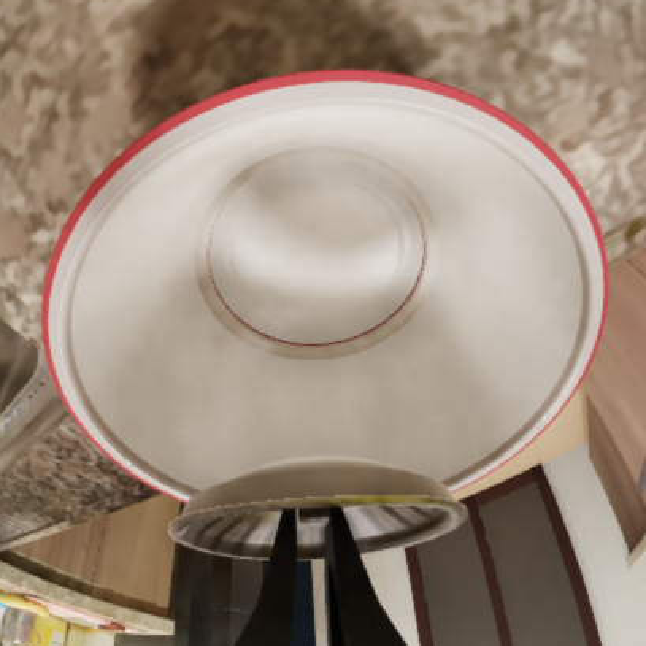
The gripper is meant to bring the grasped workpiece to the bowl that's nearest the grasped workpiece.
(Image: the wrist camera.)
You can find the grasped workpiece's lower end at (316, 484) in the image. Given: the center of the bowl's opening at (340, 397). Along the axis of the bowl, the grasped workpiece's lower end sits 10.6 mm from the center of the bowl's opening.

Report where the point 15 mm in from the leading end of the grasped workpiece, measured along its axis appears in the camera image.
(318, 533)
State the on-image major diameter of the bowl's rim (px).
521 px
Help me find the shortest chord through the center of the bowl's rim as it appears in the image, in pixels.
401 px
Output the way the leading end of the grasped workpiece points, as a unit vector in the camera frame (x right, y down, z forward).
[-0.02, -0.79, 0.61]
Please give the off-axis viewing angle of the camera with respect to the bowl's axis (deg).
50°
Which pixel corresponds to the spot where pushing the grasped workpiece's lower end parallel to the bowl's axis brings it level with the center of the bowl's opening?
(313, 455)
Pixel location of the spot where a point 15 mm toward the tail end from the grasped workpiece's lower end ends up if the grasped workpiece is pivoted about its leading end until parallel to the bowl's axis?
(319, 530)
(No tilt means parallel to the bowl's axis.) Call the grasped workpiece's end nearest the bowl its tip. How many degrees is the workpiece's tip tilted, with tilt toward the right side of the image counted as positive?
2°
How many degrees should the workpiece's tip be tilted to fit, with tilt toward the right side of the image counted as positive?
-2°
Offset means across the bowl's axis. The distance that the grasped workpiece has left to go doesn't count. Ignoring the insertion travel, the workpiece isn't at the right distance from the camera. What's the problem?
It's too far from the camera.
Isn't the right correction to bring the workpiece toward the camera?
Yes
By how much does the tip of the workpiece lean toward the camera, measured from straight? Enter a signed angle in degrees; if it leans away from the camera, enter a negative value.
10°
